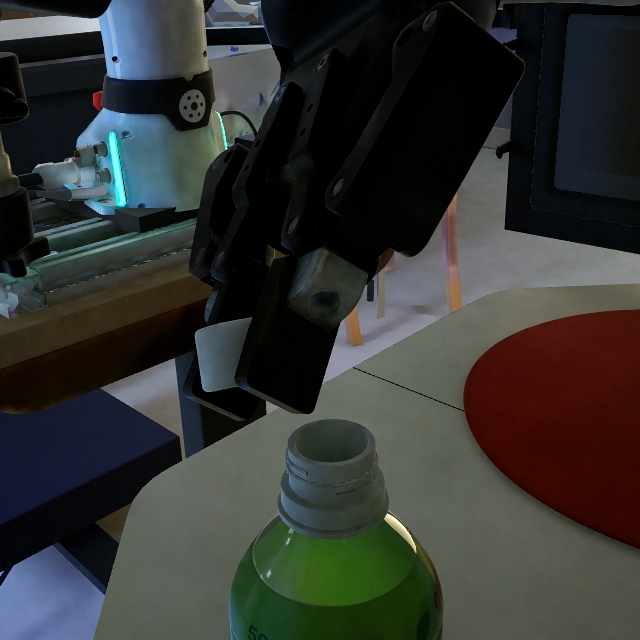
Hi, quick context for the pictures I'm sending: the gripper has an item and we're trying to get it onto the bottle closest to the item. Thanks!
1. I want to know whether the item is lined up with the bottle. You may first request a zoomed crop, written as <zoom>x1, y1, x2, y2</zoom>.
<zoom>110, 250, 440, 580</zoom>
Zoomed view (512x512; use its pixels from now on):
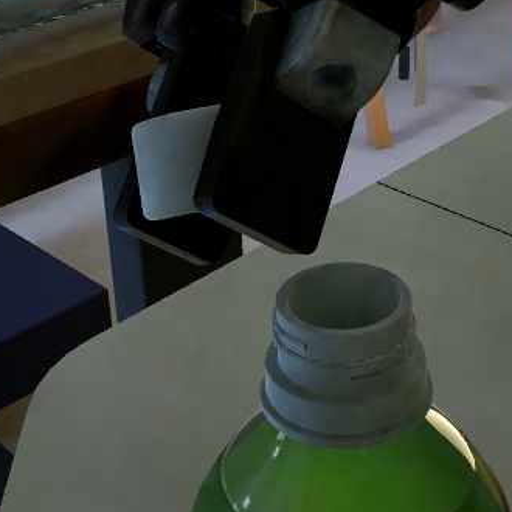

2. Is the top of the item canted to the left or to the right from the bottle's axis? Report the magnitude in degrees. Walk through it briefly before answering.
Lower end at [228, 207]
10 mm back along its center line: [219, 152]
If it were straight, that would be at [224, 157]
The difference has a component of 6.8 px to the left
At about 5.62 px/mm, that's 6.8 / 5.62 = 1.2 mm
Its top leans asin(1.2 / 10) = 7° that way, so its lower end points to the right
So: left, 7°

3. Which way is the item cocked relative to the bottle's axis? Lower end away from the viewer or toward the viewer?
toward

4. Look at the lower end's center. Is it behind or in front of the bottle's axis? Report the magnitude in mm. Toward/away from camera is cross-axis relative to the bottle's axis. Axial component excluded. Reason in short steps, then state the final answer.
Lower end at [228, 207], bottle at [343, 296]
Gap along the axis ≈ 16.6 mm
Pushed straight on, it lands at [233, 286]
Its miss has a component of 15.7 px away from the viewer
Scale that way ≈ 2.93 px/mm
Offset = 15.7 / 2.93 = 5.4 mm
So: behind, 5.4 mm
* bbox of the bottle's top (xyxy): [275, 261, 412, 335]
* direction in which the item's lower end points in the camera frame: [0.17, 0.98, -0.08]
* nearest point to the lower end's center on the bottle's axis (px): [341, 216]
